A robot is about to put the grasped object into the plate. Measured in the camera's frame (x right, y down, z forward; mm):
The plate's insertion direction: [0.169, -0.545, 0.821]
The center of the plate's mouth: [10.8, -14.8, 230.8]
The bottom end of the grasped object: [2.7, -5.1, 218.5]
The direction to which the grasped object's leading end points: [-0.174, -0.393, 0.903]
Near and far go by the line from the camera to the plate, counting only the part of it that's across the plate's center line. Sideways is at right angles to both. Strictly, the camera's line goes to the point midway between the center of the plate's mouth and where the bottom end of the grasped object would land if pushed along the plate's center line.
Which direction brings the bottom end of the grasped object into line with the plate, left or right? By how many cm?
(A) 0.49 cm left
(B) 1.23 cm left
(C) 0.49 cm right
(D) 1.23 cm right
C
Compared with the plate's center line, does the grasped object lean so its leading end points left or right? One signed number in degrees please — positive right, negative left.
-16.8
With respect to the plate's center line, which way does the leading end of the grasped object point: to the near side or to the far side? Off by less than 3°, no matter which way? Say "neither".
far side
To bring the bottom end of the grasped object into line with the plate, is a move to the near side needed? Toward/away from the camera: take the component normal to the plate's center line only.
yes
